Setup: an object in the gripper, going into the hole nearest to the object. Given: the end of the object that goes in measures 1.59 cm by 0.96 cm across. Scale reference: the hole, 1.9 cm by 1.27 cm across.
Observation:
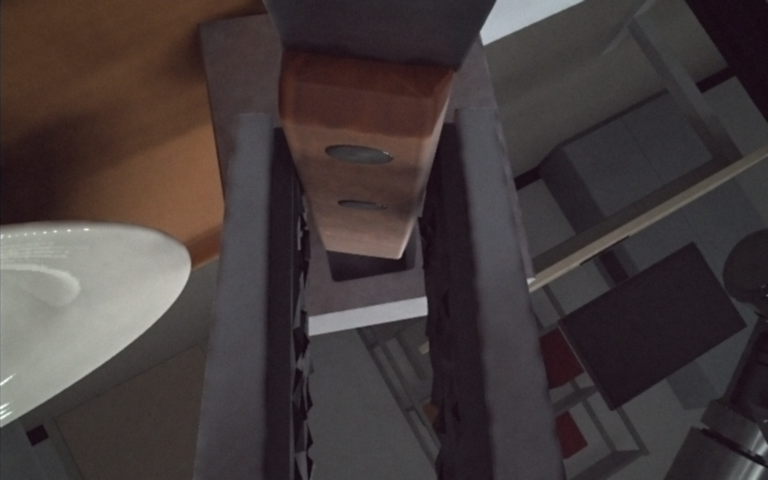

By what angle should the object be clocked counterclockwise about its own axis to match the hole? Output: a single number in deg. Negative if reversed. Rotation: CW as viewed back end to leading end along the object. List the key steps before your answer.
Across its leading end, its midline runs from (328, 225) to (408, 235)
Matched to the hole, that would run from (328, 237) to (408, 223)
So it's rolled about 17° clockwise
=> 17

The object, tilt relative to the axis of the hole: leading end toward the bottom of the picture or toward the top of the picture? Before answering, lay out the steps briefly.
Leading end at (368, 230)
50 mm back along its center line: (369, 181)
If it were straight, that would be at (389, 142)
The difference has a component of 38.5 px toward the bottom of the picture
At about 7.37 px/mm, that's 38.5 / 7.37 = 5.2 mm
Its back end leans asin(5.2 / 50) = 6° that way, so its leading end points toward the top of the picture
=> Up

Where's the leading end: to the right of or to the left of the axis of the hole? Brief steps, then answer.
Leading end at (368, 230), hole at (372, 245)
Gap along the axis ≈ 15.0 mm
Pushed straight in, it lands at (364, 247)
Its miss has a component of 7.6 px left
Scale that way ≈ 4.84 px/mm
Offset = 7.6 / 4.84 = 1.6 mm
=> Left

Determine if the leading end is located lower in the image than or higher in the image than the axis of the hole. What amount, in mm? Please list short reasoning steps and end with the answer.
Leading end at (368, 230), hole at (372, 245)
Gap along the axis ≈ 15.0 mm
Pushed straight in, it lands at (364, 247)
Its miss has a component of 2.2 px toward the bottom of the picture
Scale that way ≈ 4.73 px/mm
Offset = 2.2 / 4.73 = 0.5 mm
=> Lower, 0.5 mm

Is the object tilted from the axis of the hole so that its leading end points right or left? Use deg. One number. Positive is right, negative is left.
3

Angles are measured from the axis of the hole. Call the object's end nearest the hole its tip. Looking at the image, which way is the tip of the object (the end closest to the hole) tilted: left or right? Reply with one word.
right

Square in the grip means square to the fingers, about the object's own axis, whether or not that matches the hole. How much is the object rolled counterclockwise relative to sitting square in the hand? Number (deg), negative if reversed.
-9
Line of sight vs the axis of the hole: 13°
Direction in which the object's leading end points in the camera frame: [-0.02, 0.12, 0.99]
